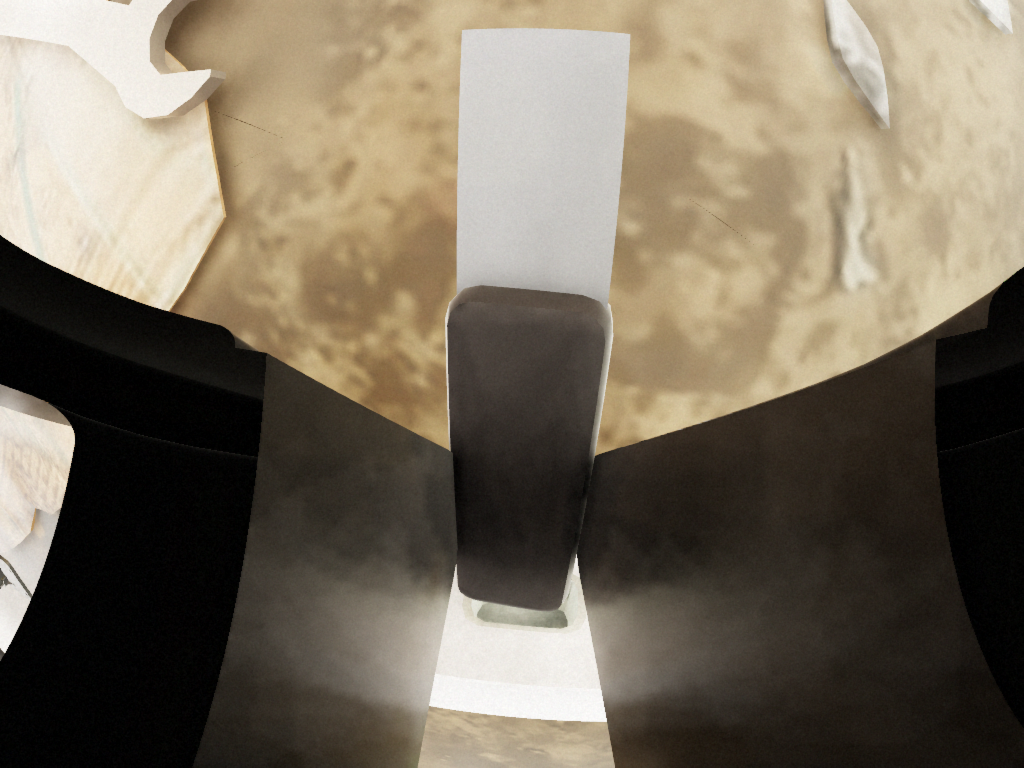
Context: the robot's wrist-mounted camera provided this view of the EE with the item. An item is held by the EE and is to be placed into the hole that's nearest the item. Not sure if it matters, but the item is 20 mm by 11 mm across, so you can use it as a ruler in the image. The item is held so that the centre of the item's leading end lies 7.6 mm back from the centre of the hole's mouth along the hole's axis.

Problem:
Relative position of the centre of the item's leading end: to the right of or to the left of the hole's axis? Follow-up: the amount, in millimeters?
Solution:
Left, 3 mm

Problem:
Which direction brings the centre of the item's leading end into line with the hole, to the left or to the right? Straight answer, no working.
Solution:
Right

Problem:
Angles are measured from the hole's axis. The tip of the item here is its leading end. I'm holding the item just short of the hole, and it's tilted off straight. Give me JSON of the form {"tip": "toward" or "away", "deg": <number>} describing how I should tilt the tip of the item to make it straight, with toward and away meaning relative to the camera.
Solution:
{"tip": "away", "deg": 10.3}

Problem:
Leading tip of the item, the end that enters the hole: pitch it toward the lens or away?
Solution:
Away

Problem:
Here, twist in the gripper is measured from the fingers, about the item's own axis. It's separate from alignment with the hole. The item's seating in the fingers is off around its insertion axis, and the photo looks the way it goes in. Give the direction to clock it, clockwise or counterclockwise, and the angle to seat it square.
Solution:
counterclockwise, 10.2°

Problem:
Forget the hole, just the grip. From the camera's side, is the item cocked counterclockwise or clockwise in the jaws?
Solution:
clockwise

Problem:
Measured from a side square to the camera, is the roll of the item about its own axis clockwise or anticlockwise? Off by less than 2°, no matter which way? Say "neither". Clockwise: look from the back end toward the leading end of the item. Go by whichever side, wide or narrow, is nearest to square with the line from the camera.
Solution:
Clockwise

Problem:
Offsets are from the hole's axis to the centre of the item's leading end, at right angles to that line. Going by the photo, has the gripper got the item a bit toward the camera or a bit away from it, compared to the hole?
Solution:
A bit toward the camera, 2 mm.

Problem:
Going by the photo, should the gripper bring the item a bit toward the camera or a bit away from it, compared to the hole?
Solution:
A bit away from the camera, 2 mm.

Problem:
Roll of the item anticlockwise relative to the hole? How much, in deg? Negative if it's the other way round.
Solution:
-5.3

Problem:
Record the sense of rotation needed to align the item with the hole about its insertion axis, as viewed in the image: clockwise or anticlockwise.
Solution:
anticlockwise

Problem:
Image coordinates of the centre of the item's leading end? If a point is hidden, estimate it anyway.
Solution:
(513,589)

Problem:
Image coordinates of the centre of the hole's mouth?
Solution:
(525,598)

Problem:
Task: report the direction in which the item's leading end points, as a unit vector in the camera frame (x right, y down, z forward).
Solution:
[-0.04, 0.88, 0.47]

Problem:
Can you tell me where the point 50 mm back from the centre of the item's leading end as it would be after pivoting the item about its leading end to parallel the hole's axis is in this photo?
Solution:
(528,372)

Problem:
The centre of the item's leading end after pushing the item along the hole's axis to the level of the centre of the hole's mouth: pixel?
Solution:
(511,606)
